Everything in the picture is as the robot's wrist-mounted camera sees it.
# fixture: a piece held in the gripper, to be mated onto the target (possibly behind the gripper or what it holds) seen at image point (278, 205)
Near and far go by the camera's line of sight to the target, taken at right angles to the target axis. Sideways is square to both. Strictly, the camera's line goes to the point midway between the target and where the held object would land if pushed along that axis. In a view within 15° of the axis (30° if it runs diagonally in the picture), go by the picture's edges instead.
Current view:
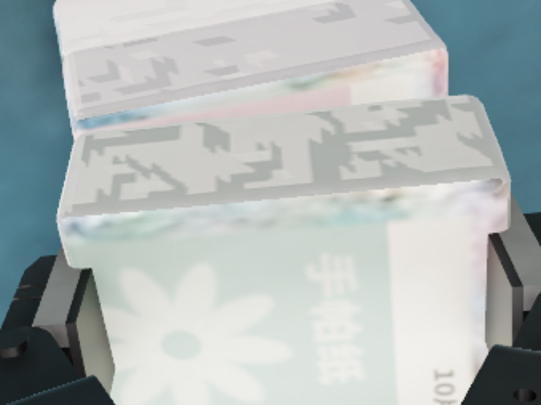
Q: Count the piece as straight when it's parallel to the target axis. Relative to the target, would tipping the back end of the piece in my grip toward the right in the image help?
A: Yes
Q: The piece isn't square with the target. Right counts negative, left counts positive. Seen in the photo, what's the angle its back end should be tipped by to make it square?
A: -10.6°
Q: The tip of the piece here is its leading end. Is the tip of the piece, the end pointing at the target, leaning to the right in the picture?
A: Yes
